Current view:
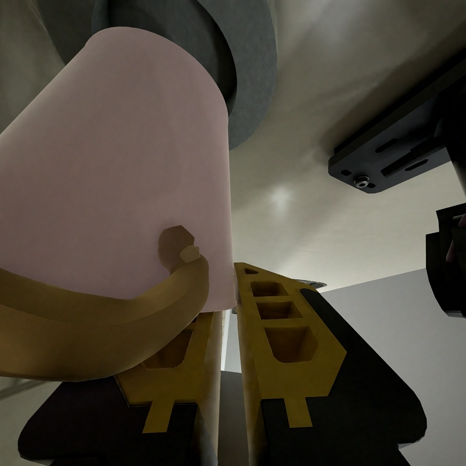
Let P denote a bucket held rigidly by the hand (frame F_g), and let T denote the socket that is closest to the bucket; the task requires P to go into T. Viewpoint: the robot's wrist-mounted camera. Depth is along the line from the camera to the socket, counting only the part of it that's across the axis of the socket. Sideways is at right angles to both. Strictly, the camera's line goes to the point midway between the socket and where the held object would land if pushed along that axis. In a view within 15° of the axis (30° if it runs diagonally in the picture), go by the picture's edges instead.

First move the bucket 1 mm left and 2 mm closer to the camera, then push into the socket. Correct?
No. That move goes the wrong way. Tilt the bucket's back end 3° left and 7° closer to the camera, pivoting on its leading end. Shift the bucket 1 mm left and 2 mm farther from the camera. Then slide it straight in.
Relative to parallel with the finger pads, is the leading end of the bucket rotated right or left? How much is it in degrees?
right, 9°
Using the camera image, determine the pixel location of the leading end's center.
(162, 110)
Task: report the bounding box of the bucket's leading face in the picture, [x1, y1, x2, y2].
[82, 24, 228, 153]
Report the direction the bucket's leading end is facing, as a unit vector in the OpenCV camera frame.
[0.13, -0.96, 0.25]
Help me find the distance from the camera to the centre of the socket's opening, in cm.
14.8 cm
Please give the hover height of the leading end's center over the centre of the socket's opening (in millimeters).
25 mm
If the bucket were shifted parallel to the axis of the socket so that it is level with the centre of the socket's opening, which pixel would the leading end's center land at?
(173, 80)
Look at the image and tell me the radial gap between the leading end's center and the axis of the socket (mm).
2 mm
